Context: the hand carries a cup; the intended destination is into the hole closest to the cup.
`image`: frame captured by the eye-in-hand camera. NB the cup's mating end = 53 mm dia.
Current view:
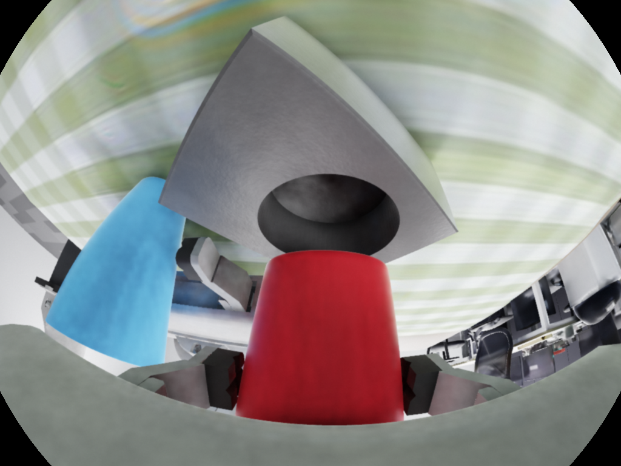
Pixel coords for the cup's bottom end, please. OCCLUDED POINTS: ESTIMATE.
[327, 267]
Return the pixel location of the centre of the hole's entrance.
[328, 228]
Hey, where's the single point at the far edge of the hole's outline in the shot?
[327, 262]
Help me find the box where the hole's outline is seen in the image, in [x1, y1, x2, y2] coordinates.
[257, 173, 399, 262]
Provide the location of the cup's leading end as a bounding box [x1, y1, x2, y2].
[267, 248, 387, 279]
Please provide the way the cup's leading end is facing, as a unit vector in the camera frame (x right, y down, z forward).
[0.05, -0.92, 0.38]
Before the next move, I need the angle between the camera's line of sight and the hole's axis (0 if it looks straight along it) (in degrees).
53
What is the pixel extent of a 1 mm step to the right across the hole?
2.6
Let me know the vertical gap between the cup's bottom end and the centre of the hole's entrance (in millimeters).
11.1
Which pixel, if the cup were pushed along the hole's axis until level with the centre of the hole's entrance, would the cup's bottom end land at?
[327, 243]
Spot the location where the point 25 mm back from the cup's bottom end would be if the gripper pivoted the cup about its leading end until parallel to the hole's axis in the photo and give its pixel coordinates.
[324, 330]
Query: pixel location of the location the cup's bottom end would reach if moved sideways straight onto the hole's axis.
[327, 253]
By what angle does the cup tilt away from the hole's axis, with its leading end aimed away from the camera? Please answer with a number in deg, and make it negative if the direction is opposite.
-13
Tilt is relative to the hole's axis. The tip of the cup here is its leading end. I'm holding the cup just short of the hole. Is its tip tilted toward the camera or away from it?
Toward the camera.
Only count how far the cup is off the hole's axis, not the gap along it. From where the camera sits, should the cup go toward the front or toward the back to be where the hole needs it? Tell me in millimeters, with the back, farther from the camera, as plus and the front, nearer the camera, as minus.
-10.6 mm
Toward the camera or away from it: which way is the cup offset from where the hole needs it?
Away
